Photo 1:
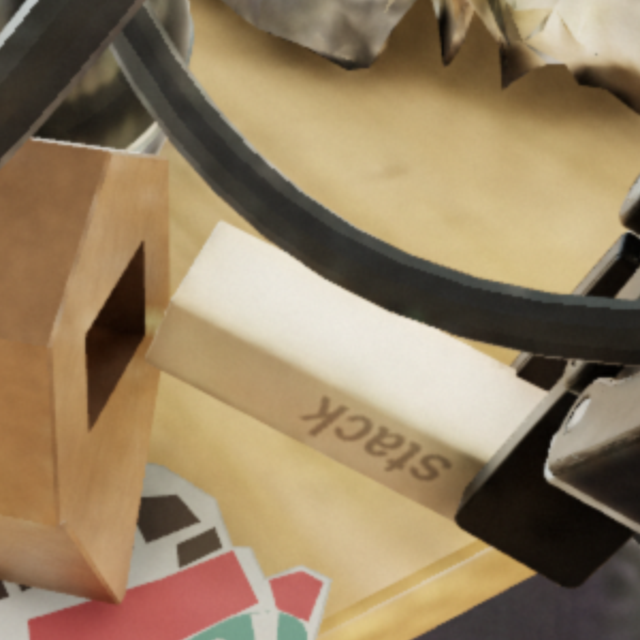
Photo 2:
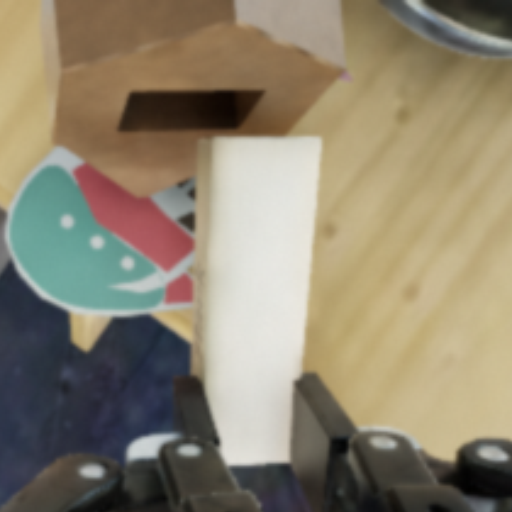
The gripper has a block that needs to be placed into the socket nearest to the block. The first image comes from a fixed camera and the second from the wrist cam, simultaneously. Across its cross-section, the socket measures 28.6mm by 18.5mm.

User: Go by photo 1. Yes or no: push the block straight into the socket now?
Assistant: No. Tilt the block's rear end 18° toward the top of the picture and 11° to the near side, pivoting on its leading end. Turn it 3° clockwise, as seen from its rear end. Shift the block 0.9 cm toward the bottom of the picture and 1.2 cm to the near side. Then push it straight in.
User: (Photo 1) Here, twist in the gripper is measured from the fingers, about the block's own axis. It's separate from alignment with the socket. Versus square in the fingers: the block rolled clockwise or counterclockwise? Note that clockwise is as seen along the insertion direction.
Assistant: clockwise
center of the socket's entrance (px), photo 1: (116, 334)
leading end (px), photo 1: (181, 289)
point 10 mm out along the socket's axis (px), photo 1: (178, 345)
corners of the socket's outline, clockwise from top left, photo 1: (144, 237), (145, 334), (88, 435), (84, 335)
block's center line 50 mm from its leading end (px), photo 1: (463, 433)
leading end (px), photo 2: (257, 138)
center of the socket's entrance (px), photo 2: (188, 111)
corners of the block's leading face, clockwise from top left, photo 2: (196, 139), (211, 136), (322, 137), (298, 139)
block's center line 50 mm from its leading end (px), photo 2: (245, 360)
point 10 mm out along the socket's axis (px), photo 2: (192, 158)
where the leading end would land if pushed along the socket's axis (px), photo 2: (255, 110)
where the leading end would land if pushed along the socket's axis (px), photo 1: (146, 283)
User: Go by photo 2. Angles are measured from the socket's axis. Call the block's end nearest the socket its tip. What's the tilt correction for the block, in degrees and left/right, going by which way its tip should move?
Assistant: 8° left
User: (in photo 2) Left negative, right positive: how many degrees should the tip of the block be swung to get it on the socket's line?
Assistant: -8°
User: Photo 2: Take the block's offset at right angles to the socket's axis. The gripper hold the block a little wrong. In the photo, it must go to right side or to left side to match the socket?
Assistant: Left side
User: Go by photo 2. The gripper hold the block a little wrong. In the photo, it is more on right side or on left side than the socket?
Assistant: Right side
